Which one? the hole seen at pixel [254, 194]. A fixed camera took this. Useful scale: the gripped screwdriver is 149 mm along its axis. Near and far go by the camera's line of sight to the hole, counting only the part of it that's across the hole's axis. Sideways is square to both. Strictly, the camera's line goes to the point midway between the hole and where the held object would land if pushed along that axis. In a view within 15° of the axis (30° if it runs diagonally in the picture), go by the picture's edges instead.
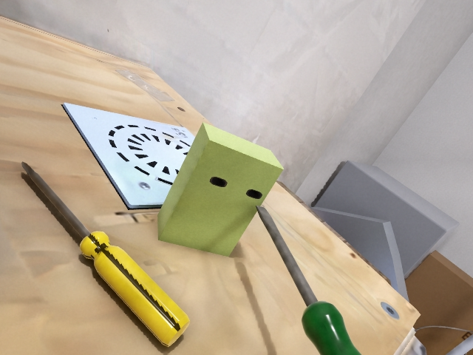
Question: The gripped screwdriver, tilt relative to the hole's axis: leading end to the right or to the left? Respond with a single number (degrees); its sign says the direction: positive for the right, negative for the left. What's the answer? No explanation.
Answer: -1
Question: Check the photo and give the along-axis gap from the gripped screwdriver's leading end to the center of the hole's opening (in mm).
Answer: 2.3
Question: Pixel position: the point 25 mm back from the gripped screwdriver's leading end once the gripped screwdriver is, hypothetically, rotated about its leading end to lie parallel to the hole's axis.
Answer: (272, 231)
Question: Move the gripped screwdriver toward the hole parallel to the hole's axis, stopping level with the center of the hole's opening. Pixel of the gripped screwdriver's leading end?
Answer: (259, 205)
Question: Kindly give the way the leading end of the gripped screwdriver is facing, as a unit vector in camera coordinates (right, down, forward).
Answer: [-0.27, -0.54, 0.80]
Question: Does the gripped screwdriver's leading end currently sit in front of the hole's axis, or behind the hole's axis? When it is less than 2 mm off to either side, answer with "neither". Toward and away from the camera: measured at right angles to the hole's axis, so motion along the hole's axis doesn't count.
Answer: behind
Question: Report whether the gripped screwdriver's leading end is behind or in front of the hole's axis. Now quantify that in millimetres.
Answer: 9.9 mm behind
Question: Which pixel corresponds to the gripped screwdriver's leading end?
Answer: (260, 207)
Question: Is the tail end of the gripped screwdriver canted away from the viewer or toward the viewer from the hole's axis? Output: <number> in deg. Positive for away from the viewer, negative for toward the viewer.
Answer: 4
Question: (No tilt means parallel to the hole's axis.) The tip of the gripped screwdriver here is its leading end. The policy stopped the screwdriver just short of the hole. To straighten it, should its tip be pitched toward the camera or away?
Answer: Its tip should be pitched away from the camera.
